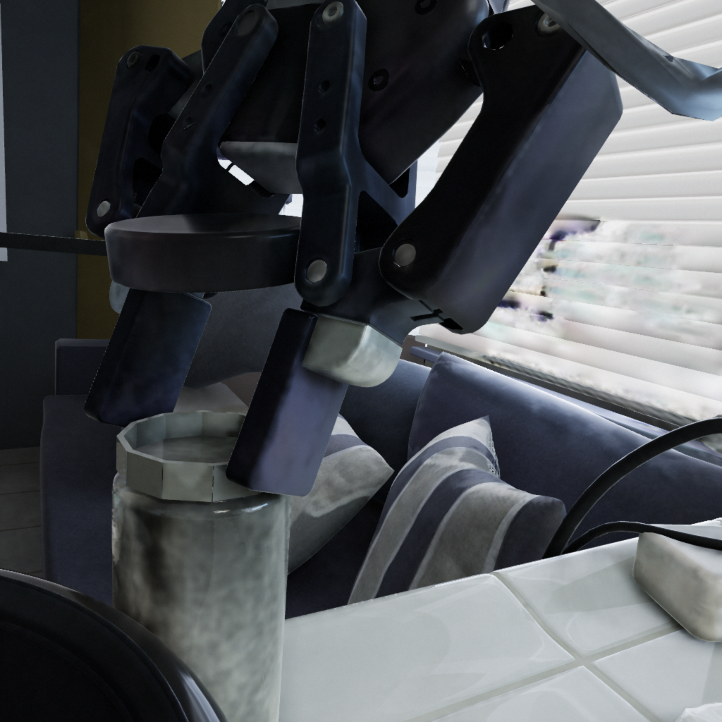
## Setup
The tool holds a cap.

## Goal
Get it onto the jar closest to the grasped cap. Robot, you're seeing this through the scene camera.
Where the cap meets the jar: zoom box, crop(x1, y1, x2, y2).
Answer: crop(50, 140, 440, 530)
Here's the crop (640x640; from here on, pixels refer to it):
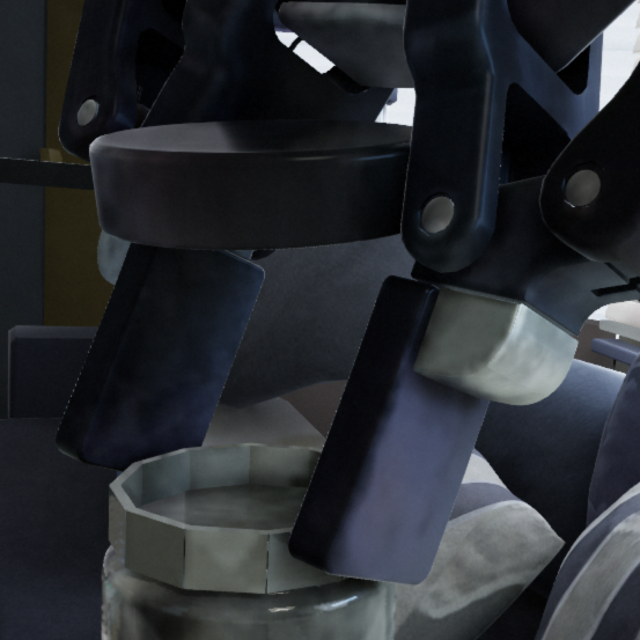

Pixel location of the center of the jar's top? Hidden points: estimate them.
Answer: (257, 482)

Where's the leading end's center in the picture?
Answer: (275, 216)

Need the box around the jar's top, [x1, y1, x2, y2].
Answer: [112, 443, 394, 533]

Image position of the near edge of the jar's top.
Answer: (254, 534)

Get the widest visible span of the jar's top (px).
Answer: 282 px

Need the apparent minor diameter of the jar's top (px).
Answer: 90 px

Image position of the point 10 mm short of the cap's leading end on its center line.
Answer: (269, 141)

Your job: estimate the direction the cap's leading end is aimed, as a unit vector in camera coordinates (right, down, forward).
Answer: [0.00, 0.95, 0.32]

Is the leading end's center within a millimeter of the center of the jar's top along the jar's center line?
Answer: no

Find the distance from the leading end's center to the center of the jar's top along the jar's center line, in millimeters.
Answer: 37.1 mm

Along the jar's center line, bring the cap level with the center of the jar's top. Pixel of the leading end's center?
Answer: (264, 475)

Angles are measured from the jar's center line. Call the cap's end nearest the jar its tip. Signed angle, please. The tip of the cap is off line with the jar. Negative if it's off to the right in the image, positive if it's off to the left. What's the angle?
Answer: -6°

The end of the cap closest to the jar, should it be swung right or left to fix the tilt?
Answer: It should be swung left.

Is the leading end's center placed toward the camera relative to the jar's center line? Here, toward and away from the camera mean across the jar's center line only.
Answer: no

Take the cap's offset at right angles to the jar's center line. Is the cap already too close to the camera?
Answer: No

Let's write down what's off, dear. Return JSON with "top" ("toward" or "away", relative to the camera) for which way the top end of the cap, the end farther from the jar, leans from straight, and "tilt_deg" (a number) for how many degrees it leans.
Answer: {"top": "toward", "tilt_deg": 6}
